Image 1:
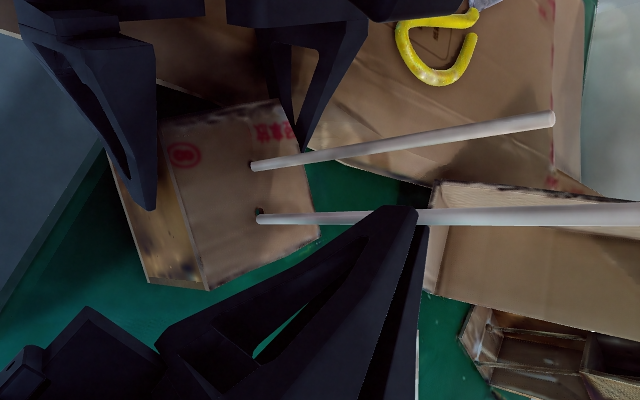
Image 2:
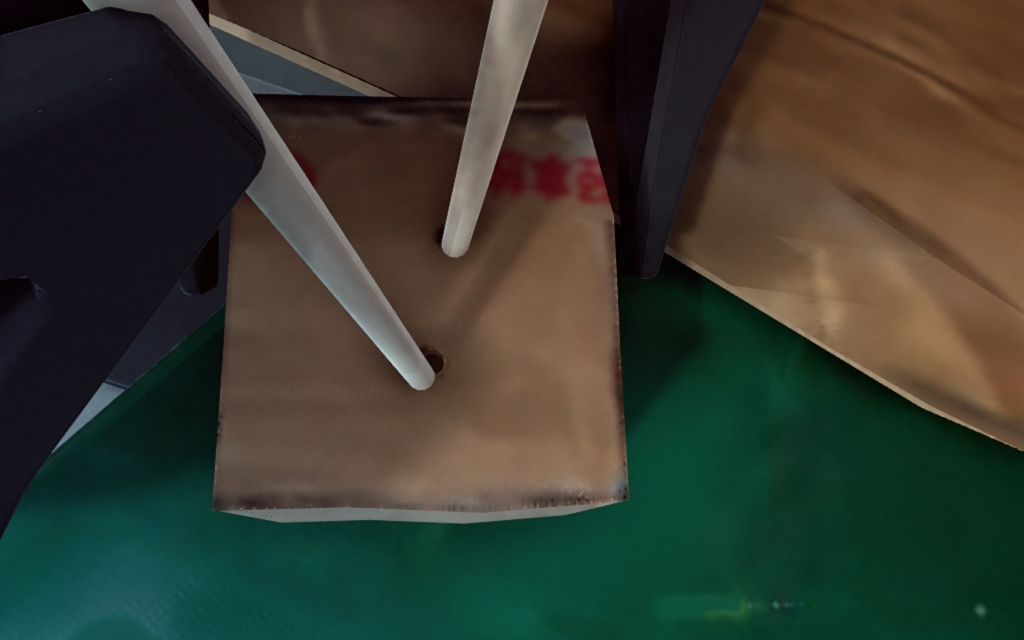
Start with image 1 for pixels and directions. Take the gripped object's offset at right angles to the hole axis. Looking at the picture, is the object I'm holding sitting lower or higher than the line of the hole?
lower

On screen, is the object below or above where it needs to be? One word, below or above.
below

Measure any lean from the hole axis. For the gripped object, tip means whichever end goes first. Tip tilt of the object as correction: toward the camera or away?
As correction, the tip should be tilted 7.1° toward the camera.

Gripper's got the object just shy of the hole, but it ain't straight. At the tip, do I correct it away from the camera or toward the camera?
Toward

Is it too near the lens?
Yes

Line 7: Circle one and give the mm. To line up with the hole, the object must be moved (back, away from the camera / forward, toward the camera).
Back, away from the camera, 1 mm
